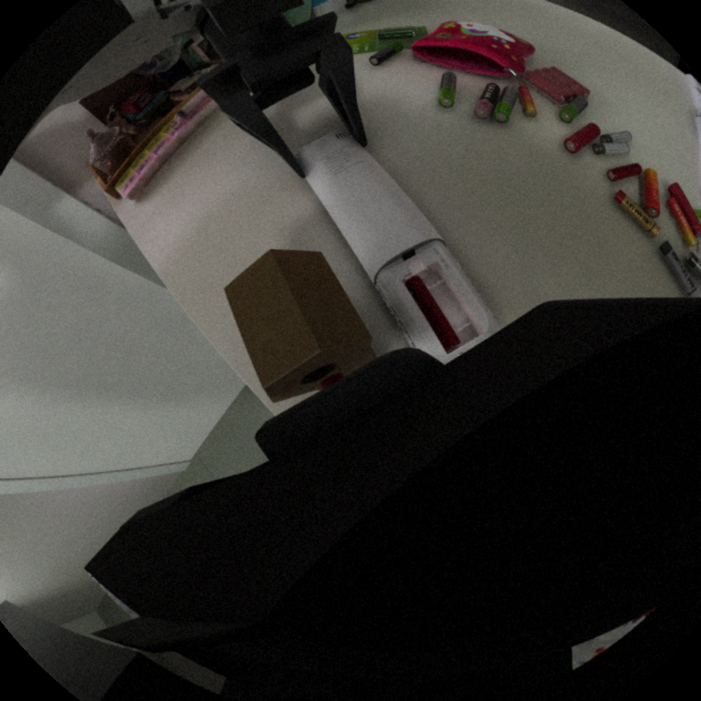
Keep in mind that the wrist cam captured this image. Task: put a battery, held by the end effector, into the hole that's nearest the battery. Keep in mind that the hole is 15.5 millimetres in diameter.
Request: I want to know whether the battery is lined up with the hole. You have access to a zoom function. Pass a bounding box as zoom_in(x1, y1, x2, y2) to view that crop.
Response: zoom_in(280, 320, 380, 420)
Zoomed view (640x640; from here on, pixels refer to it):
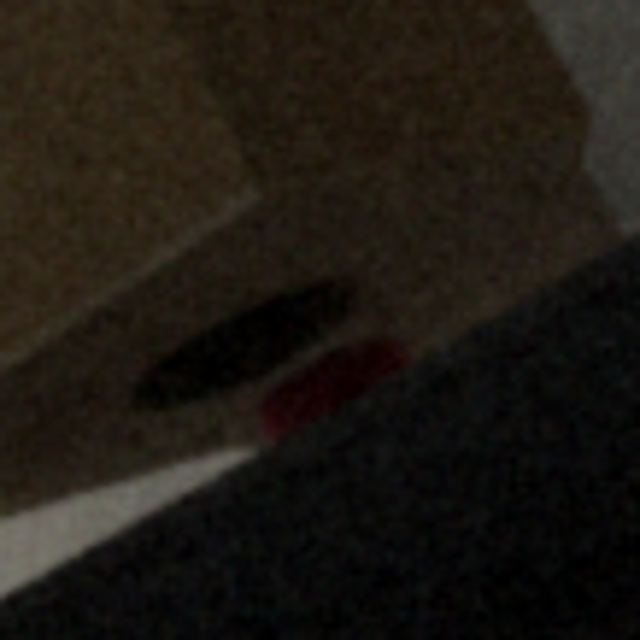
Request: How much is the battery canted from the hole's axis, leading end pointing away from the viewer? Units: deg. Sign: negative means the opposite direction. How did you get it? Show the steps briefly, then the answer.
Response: If it were straight, the battery would be seen about 77° from end-on
It's seen about 73° from end-on
Its rear end leans 77 - 73 = 4° toward the viewer, so its leading end points away from the viewer
=> +4
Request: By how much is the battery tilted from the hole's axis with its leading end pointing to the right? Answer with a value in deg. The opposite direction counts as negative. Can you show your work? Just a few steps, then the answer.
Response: Leading end at (327, 374)
10 mm back along its center line: (404, 522)
If it were straight, that would be at (405, 524)
The difference has a component of 0.4 px to the left
At about 17.31 px/mm, that's 0.4 / 17.31 = 0.0 mm
Its rear end leans asin(0.0 / 10) = 0° that way
=> 0
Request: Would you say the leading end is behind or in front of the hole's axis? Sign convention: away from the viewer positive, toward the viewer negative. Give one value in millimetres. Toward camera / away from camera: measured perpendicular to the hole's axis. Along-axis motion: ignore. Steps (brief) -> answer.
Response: Leading end at (327, 374), hole at (251, 345)
Gap along the axis ≈ 3.3 mm
Pushed straight in, it lands at (303, 327)
Its miss has a component of 7.1 px away from the viewer
Scale that way ≈ 4.26 px/mm
Offset = 7.1 / 4.26 = 1.7 mm
=> +1.7
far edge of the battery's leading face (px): (338, 397)
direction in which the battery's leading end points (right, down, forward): [-0.46, -0.82, 0.34]
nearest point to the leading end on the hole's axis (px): (275, 394)
